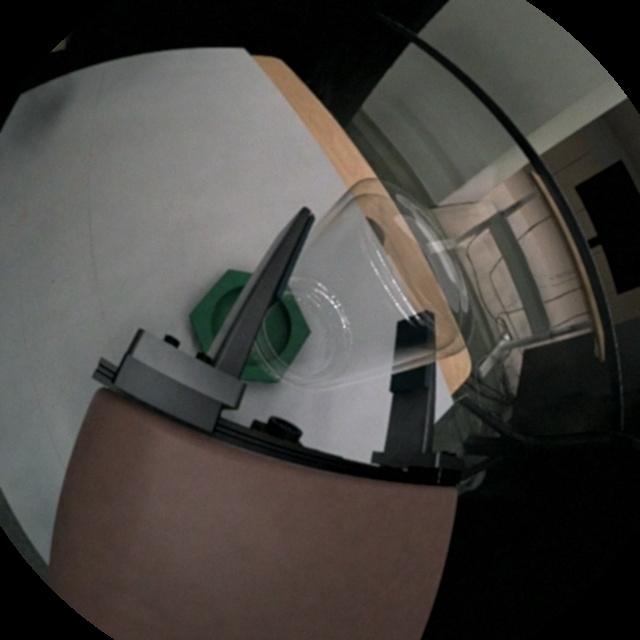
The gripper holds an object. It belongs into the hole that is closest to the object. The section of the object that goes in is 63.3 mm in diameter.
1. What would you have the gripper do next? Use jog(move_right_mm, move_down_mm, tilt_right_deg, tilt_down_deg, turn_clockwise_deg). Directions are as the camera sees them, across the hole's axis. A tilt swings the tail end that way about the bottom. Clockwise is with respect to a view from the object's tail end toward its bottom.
jog(-19.0, -16.7, -12, 8, 0)
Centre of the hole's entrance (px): (252, 324)
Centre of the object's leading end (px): (290, 337)
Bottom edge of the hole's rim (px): (249, 365)
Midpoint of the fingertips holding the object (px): (365, 277)
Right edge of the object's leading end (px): (328, 344)
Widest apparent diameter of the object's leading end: 96 px
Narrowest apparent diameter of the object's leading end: 78 px
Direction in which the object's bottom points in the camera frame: [-0.59, 0.35, 0.73]
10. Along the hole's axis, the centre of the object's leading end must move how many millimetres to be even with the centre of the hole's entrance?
Can't tell exactly at this size: about 38 to 59 mm. A closer look would settle it.
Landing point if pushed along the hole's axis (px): (274, 347)
